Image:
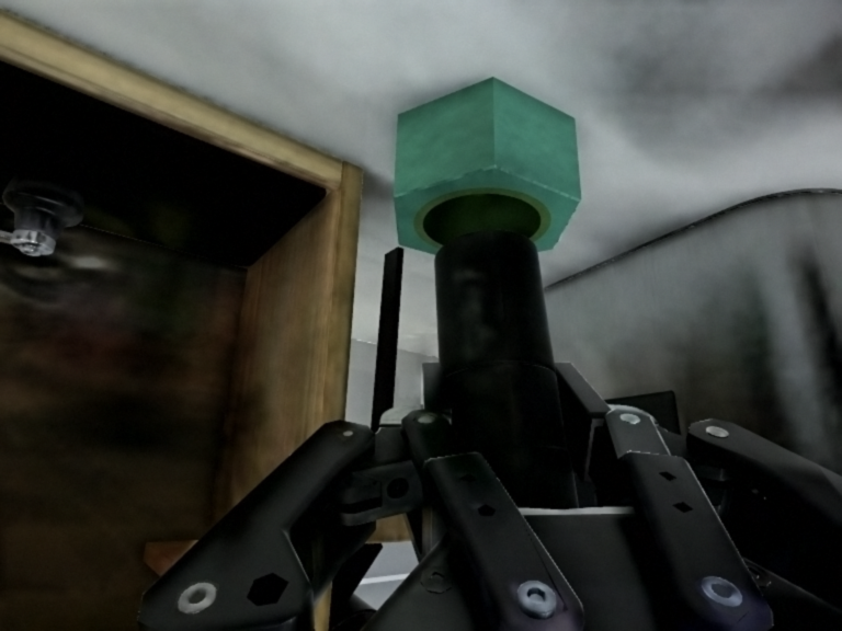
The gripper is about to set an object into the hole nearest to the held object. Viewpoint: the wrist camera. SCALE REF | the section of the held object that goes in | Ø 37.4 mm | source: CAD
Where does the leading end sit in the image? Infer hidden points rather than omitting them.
(485, 258)

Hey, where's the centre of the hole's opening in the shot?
(481, 225)

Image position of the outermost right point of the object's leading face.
(537, 253)

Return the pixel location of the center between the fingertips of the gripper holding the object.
(493, 387)

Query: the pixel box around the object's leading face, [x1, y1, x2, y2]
[434, 228, 537, 282]

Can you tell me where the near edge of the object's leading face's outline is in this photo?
(484, 229)

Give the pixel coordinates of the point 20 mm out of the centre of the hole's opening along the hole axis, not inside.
(481, 278)

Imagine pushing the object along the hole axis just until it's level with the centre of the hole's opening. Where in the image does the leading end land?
(485, 239)

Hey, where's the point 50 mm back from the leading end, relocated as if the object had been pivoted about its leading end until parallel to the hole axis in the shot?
(486, 394)

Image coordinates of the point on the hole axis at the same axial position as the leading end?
(481, 245)

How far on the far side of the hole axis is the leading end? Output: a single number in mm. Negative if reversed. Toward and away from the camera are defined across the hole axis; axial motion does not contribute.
10.3

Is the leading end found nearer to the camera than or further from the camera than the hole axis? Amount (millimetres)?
Further, 10.3 mm

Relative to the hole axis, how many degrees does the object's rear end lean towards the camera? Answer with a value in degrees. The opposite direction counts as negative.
6

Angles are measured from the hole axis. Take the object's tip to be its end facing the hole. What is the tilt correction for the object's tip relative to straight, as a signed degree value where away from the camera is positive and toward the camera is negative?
-6°

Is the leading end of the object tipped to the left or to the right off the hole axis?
Left

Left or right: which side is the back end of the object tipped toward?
Right

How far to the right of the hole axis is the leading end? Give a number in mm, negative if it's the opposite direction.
1.4

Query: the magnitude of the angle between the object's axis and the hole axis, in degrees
7°
